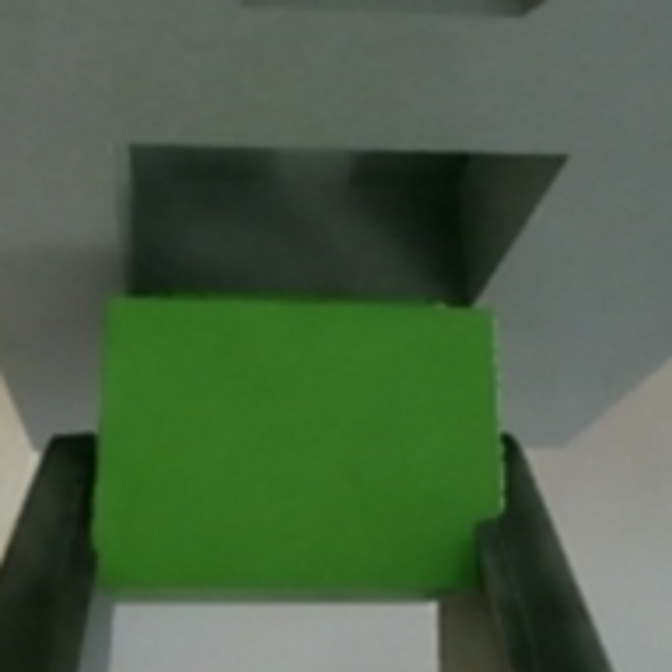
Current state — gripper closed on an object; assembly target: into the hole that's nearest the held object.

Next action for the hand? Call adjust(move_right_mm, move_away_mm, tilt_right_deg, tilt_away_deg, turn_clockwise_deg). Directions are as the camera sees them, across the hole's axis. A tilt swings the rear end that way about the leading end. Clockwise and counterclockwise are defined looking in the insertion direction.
adjust(3.2, -12.8, 2, -5, 0)
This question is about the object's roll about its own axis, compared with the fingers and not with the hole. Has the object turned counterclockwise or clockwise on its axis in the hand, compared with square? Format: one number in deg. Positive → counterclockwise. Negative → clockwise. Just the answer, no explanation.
-1.5
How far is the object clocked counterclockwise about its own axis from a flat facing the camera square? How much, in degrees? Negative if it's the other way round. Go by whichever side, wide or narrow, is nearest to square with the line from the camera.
-5.0
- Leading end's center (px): [286, 333]
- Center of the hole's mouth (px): [319, 243]
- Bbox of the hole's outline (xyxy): [109, 143, 571, 314]
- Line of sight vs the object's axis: 75.3 deg
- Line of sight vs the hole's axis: 66.1 deg
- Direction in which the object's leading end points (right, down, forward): [0.00, -0.95, 0.30]
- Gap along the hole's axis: 0.0034 m
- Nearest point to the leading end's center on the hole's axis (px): [321, 281]
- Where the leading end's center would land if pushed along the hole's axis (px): [285, 299]
